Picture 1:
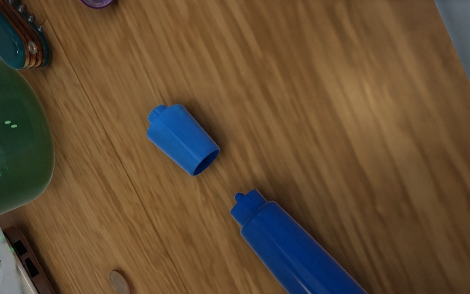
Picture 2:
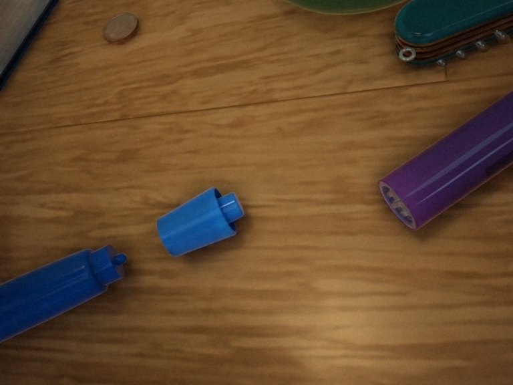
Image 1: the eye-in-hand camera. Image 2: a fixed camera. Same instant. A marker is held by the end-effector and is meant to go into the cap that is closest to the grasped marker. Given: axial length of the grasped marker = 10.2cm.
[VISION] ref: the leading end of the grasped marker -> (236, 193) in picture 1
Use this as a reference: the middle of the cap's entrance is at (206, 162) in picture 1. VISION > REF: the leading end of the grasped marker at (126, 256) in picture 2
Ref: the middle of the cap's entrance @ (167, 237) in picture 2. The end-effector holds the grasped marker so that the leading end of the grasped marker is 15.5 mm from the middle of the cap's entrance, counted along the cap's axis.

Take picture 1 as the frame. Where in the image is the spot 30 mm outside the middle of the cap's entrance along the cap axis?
(266, 223)
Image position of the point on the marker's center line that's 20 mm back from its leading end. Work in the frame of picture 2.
(71, 281)
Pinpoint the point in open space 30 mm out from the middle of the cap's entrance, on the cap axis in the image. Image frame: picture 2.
(89, 274)
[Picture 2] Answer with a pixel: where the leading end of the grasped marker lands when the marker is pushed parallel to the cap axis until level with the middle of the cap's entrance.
(166, 237)
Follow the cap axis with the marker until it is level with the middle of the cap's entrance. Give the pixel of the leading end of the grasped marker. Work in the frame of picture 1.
(205, 163)
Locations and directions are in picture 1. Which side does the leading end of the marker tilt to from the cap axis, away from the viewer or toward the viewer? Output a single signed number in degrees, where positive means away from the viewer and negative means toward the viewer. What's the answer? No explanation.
7.9
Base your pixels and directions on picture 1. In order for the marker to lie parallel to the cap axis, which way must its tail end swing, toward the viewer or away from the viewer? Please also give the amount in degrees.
7.9 deg away
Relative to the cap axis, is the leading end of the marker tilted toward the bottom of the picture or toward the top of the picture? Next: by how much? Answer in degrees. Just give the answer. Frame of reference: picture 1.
2.6 deg up
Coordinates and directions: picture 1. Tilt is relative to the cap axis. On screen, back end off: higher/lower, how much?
Lower, 2.6°
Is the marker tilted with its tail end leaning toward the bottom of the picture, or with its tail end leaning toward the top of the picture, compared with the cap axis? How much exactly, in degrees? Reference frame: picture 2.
1.2 deg up
